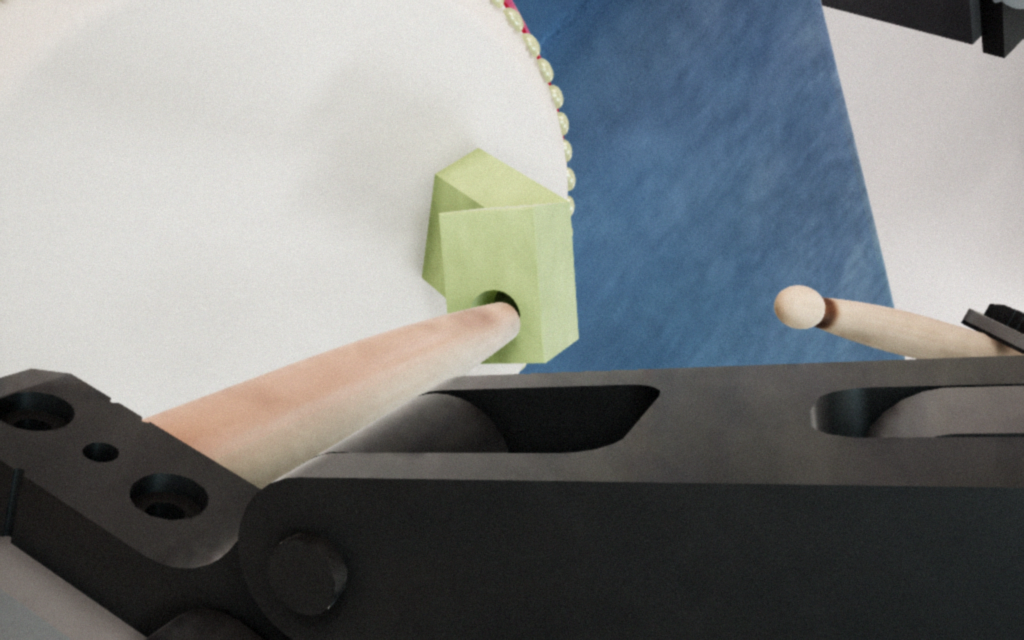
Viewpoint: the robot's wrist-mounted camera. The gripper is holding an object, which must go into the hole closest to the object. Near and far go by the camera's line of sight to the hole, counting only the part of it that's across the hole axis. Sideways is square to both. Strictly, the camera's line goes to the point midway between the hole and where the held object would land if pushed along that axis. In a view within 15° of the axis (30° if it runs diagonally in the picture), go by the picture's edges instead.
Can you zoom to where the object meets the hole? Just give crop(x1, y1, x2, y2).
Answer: crop(400, 240, 570, 410)
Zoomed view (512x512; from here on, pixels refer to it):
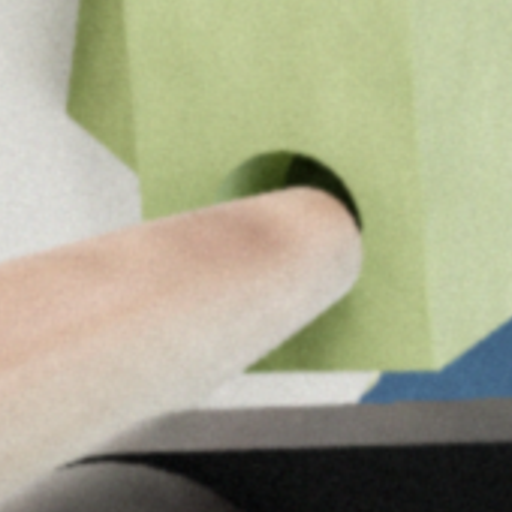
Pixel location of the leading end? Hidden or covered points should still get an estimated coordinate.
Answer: (314, 243)
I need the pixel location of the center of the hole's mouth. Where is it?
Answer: (284, 231)
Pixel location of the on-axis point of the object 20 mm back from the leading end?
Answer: (194, 298)
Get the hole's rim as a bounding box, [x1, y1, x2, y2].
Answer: [208, 150, 361, 310]
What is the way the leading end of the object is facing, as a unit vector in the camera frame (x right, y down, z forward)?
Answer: [0.41, -0.19, 0.89]
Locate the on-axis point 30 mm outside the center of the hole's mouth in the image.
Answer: (137, 299)
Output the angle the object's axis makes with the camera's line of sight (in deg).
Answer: 27 degrees
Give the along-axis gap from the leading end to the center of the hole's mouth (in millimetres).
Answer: 2.4 mm
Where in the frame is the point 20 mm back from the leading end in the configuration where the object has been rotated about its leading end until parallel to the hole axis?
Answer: (222, 289)
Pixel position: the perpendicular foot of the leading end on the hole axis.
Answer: (274, 235)
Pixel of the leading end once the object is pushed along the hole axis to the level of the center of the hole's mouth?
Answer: (324, 239)
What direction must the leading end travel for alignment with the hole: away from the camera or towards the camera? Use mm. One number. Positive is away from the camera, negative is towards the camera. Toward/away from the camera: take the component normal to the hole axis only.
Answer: 2.7
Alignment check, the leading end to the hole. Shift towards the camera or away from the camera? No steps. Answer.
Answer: away
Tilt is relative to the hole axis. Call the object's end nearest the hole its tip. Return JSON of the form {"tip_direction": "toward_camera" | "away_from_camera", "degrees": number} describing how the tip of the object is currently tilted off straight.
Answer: {"tip_direction": "toward_camera", "degrees": 7}
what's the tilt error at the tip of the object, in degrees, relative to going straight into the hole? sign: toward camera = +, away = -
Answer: +7°
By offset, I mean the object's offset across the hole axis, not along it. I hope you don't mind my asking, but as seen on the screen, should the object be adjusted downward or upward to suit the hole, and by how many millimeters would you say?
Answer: Upward, 1.9 mm
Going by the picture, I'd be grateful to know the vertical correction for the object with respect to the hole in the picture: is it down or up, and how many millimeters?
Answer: Up, 1.9 mm
